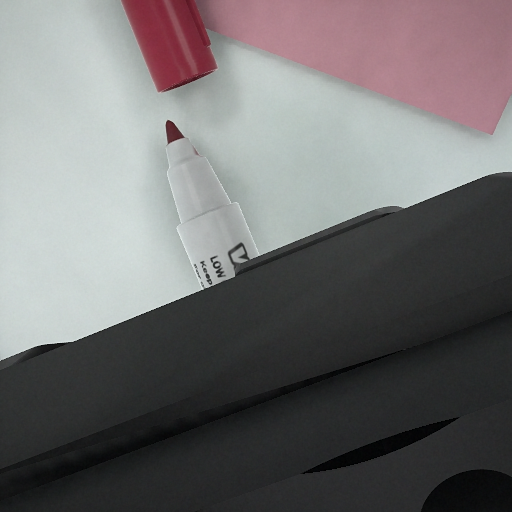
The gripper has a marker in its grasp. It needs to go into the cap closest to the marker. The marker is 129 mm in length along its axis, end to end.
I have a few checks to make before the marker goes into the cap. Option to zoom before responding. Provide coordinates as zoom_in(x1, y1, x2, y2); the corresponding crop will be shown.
zoom_in(40, 0, 270, 230)
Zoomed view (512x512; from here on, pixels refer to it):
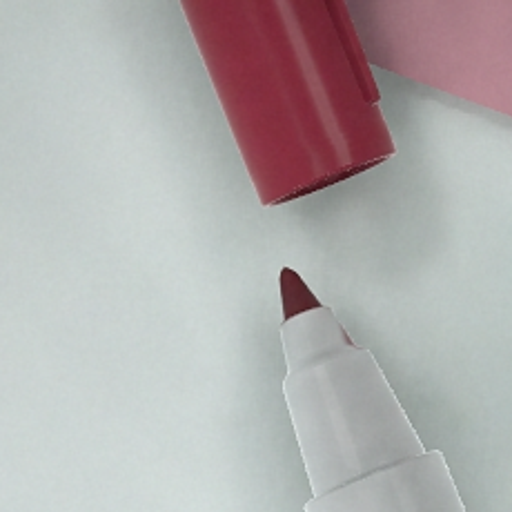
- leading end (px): (283, 265)
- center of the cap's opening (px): (330, 181)
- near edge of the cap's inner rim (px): (330, 176)
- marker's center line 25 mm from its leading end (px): (371, 477)
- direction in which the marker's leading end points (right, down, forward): [-0.38, -0.92, -0.05]
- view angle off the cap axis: 87°
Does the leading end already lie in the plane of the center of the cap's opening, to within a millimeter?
no
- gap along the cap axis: 6.1 mm
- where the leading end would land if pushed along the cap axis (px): (259, 210)
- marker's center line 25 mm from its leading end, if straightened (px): (372, 473)
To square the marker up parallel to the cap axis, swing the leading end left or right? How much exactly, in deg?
0°
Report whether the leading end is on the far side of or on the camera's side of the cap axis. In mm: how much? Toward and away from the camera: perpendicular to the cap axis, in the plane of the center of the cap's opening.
Unclear from this view: probably between 9.0 mm to the camera's side and 5.0 mm to the far side. A closer look or another angle would help.
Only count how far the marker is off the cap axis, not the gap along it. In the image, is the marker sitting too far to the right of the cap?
No
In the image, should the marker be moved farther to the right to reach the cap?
Yes
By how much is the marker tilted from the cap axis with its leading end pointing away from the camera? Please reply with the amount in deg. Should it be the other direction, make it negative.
15
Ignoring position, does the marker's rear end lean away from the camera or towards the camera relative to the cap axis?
towards
